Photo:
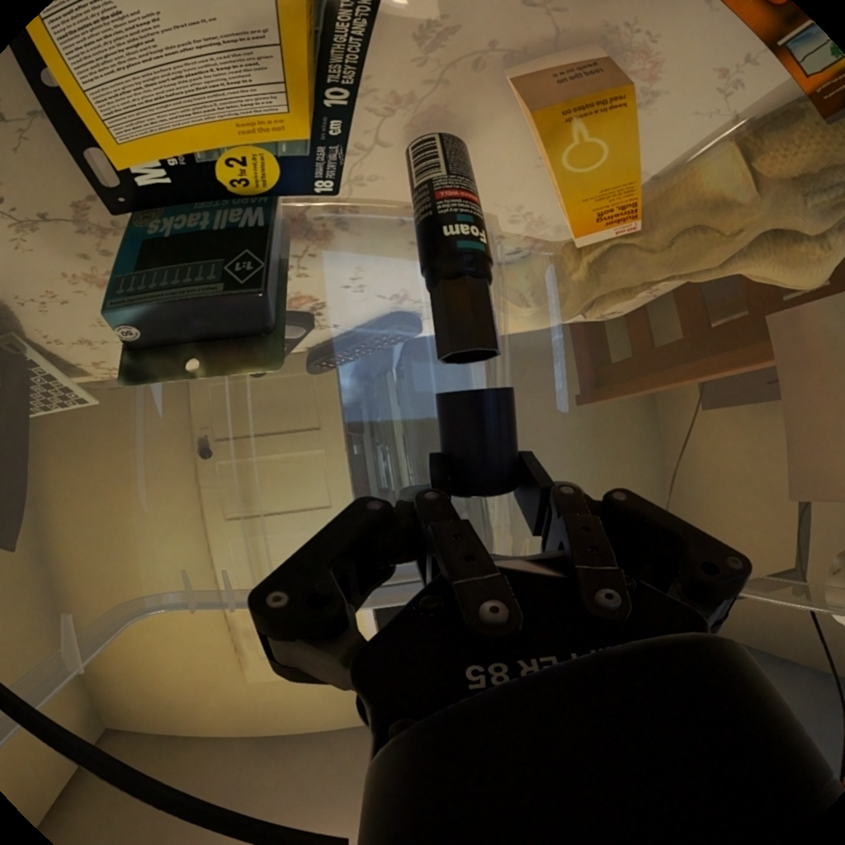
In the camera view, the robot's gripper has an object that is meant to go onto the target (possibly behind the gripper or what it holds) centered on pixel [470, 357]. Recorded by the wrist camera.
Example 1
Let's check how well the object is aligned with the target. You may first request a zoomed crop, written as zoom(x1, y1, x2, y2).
zoom(350, 300, 580, 530)
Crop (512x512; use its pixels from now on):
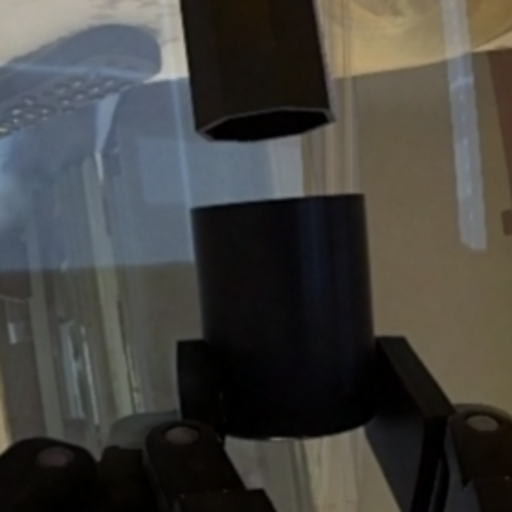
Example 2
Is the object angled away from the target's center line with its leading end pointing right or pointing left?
Right
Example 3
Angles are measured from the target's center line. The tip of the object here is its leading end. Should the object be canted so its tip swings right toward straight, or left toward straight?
Left
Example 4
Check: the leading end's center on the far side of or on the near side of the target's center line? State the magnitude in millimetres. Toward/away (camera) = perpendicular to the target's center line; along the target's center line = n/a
Near side, 0.9 mm
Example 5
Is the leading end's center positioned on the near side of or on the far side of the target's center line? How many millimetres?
Near side, 0.9 mm
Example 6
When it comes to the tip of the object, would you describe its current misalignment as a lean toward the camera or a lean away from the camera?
Toward
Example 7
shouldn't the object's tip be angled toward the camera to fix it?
no
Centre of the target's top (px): (267, 126)
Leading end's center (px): (277, 200)
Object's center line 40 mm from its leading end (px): (292, 403)
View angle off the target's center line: 77°
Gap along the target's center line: 15.2 mm
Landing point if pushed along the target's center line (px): (266, 125)
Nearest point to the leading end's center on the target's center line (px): (277, 201)
